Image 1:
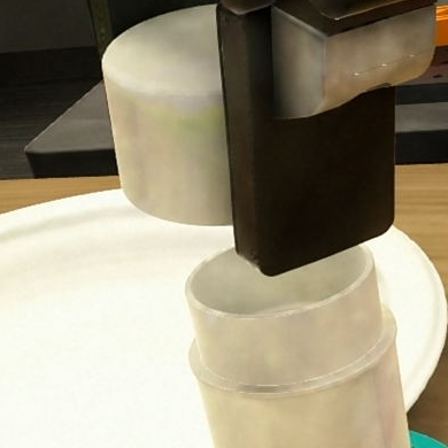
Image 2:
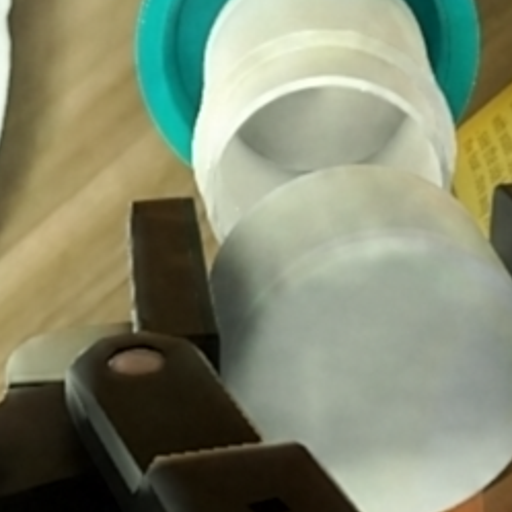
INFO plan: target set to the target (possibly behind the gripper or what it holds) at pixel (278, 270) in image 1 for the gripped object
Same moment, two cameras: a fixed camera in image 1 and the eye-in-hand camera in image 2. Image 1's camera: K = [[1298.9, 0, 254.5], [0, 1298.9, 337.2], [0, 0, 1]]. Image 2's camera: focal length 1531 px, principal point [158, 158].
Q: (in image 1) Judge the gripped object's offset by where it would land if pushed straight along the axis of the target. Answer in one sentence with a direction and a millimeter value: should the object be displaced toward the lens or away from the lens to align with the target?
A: It should be displaced 3.3 mm away from the lens.

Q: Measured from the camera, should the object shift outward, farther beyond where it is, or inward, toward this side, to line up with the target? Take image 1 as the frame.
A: Outward

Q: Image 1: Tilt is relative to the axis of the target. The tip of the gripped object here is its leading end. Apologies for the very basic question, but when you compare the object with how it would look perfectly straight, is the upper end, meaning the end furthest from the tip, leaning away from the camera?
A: No

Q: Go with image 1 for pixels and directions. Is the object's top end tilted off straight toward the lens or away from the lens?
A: Toward the lens, 6 degrees.

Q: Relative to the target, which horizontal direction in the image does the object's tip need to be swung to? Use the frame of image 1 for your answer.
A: Right

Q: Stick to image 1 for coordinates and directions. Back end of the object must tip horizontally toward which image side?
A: Left

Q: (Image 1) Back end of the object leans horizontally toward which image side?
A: Right

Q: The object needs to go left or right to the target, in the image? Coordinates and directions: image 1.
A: Right

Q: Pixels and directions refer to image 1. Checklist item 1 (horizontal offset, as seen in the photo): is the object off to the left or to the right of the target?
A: Left
